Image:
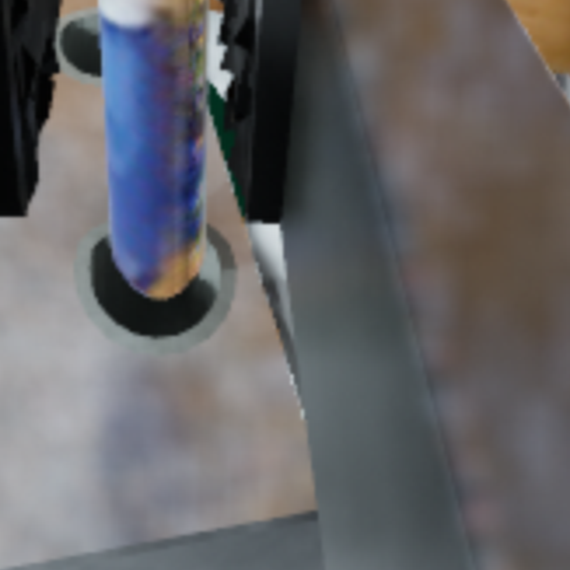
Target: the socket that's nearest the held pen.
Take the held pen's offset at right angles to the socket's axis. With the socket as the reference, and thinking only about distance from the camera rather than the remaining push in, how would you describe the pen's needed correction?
Further from the camera
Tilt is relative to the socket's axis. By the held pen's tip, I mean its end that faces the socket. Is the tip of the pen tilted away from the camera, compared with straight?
No
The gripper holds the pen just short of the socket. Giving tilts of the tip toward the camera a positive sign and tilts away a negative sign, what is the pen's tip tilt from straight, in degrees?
+4°
